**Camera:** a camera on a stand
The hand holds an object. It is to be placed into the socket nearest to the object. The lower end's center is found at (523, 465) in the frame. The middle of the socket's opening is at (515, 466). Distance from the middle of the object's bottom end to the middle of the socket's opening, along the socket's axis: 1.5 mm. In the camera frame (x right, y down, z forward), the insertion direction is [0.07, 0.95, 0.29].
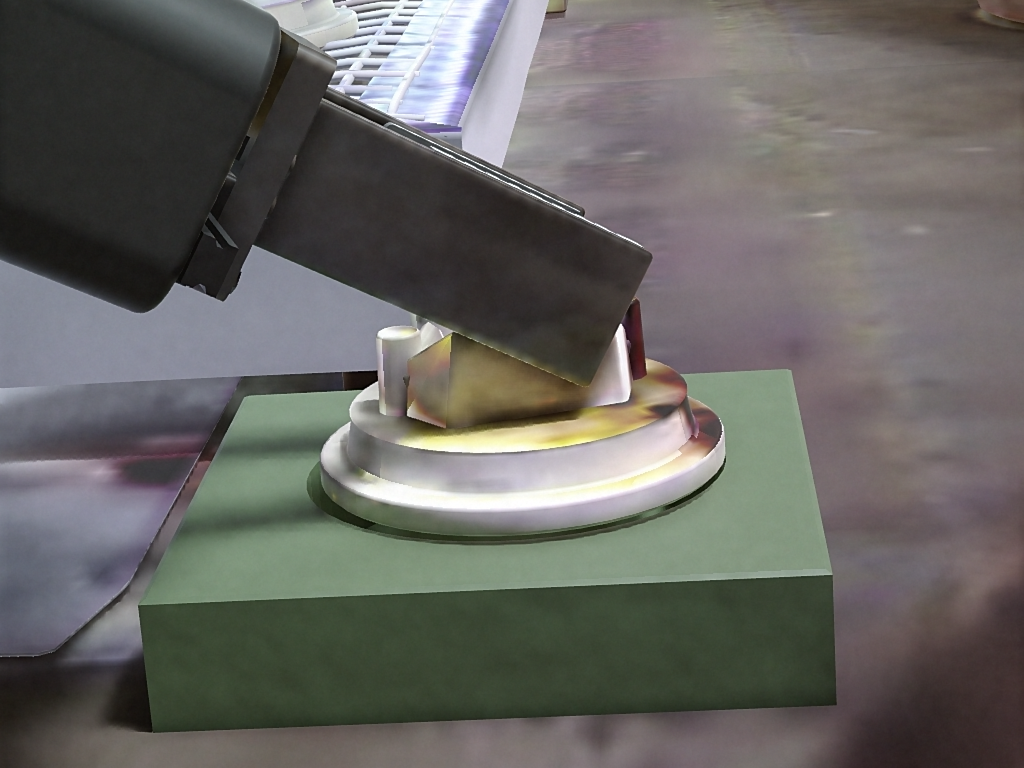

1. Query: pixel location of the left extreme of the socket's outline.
(306, 481)
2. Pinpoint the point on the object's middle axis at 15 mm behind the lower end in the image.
(516, 379)
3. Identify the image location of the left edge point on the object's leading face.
(321, 480)
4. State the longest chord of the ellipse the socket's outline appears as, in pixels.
421 px
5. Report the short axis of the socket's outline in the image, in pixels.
136 px
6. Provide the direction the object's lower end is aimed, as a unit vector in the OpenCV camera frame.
[0.07, 0.95, 0.29]
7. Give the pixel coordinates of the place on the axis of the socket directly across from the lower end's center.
(515, 458)
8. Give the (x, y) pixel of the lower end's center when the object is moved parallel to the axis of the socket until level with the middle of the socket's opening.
(523, 473)
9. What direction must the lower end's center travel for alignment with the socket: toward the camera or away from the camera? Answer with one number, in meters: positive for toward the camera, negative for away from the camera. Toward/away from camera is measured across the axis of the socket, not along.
-0.0039
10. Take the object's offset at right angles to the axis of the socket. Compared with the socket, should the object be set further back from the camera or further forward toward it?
Further back
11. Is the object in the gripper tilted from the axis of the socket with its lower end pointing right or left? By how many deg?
right, 0.3°
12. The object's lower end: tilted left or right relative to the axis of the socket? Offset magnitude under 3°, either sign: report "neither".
neither
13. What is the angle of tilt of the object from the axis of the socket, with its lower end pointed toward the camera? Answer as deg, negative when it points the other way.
-0.3
